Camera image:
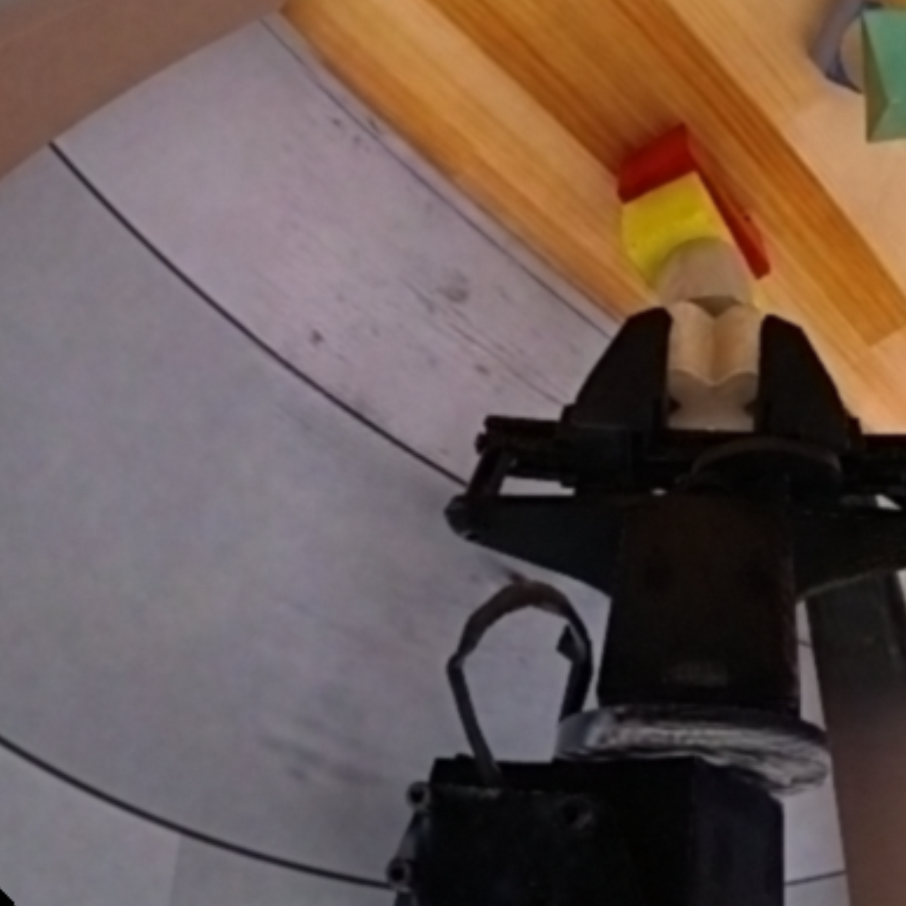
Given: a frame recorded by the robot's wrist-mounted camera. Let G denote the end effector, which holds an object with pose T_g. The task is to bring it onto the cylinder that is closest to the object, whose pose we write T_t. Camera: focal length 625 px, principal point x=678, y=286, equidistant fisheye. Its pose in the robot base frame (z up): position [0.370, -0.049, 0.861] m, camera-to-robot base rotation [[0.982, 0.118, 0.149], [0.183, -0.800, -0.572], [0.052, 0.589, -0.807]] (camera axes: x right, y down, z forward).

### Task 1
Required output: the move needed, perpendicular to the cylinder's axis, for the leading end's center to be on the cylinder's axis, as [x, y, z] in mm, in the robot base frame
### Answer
[0.0, -1.7, 0.0]
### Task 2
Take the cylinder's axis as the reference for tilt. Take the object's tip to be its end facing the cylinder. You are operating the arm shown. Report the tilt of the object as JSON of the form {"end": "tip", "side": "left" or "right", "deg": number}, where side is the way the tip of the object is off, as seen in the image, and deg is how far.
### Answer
{"end": "tip", "side": "right", "deg": 6.9}
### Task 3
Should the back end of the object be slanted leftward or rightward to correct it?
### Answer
It should be slanted rightward.
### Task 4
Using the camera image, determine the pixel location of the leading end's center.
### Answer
x=713, y=340
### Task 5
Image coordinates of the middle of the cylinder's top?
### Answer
x=711, y=334
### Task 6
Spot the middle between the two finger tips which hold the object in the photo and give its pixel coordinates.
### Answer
x=713, y=347
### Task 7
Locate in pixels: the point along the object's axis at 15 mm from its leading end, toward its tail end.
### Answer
x=712, y=378
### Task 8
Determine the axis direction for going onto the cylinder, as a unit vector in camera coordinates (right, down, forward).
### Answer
[-0.05, -0.59, 0.81]
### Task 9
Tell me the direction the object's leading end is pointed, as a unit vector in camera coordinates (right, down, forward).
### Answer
[0.07, -0.60, 0.80]
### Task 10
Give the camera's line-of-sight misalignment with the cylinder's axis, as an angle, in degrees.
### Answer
41.0 degrees
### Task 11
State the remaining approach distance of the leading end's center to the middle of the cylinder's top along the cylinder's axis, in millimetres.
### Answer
4.1 mm
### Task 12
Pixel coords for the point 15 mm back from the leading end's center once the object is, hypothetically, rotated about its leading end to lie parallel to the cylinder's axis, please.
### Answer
x=719, y=378
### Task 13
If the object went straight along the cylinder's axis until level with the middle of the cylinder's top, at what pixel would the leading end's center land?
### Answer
x=712, y=330
